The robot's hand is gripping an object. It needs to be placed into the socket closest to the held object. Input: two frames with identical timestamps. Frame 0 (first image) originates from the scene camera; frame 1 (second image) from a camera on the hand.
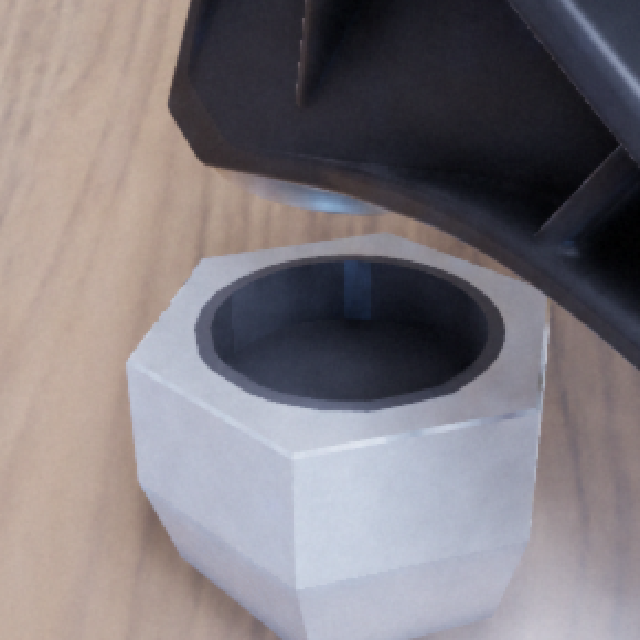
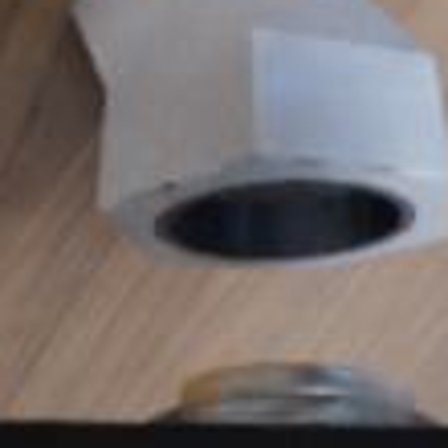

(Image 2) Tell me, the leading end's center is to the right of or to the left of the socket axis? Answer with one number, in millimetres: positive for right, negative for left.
1

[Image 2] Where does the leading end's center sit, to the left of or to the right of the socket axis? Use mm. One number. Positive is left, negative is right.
-1

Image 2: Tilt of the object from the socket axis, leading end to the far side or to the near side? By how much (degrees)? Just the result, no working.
Far side, 5°

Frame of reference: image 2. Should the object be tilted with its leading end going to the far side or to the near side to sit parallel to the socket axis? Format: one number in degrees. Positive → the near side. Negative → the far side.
5

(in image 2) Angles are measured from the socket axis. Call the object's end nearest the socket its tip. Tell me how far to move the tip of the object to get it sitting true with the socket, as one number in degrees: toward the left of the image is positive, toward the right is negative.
4°

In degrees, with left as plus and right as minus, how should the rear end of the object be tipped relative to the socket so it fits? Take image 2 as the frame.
-4°

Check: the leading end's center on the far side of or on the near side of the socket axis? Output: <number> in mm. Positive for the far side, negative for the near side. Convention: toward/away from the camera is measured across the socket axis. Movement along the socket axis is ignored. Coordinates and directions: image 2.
2

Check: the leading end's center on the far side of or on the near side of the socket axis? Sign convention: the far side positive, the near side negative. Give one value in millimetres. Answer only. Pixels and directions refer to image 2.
2

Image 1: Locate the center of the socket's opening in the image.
[348, 323]

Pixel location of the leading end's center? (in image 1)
[335, 161]

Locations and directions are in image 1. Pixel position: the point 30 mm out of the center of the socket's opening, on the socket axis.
[347, 151]

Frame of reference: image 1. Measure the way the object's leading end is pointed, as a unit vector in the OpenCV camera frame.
[-0.08, 0.90, 0.44]

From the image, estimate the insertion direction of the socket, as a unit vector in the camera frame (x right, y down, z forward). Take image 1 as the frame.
[0.03, 0.91, 0.42]

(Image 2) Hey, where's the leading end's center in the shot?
[298, 391]

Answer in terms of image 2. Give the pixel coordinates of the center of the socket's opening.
[286, 226]

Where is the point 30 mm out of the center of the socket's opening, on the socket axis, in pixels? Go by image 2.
[294, 403]

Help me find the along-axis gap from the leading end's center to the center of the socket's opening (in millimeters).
28 mm

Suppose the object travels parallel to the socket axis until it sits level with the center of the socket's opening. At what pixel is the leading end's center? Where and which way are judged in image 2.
[289, 228]

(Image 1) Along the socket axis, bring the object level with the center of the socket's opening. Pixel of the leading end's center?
[337, 320]
